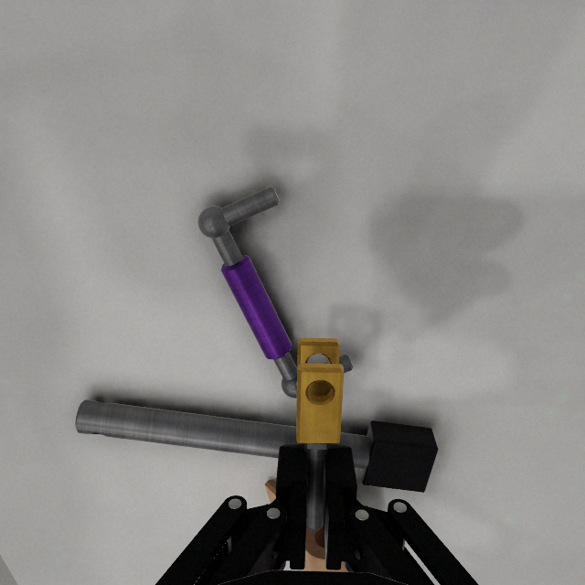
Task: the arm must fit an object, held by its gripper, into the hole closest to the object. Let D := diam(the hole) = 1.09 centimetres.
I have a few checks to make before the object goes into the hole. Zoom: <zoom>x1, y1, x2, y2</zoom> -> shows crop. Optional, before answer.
<zoom>210, 375, 420, 585</zoom>
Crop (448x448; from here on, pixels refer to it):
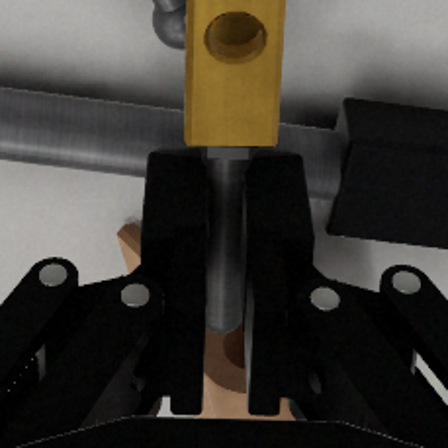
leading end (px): (220, 326)
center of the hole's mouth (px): (256, 341)
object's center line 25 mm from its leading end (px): (225, 189)
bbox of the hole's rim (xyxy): [223, 314, 290, 370]
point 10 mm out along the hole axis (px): (245, 296)
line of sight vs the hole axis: 42°
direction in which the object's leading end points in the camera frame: [-0.01, 0.92, 0.38]
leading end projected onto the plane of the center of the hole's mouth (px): (239, 395)
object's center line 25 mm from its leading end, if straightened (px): (185, 198)
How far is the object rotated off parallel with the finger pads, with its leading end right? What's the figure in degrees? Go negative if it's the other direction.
0
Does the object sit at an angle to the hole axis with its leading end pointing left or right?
left
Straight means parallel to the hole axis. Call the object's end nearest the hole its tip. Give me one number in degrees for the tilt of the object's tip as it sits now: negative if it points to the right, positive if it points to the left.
+13°
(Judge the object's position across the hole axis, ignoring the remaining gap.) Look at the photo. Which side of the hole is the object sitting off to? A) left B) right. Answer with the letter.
A
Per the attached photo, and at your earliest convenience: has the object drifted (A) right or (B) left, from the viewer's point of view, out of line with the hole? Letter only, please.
B
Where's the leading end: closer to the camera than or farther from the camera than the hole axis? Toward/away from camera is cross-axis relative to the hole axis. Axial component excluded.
closer
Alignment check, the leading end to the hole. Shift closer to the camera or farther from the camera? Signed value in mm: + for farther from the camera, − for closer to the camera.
+9.0
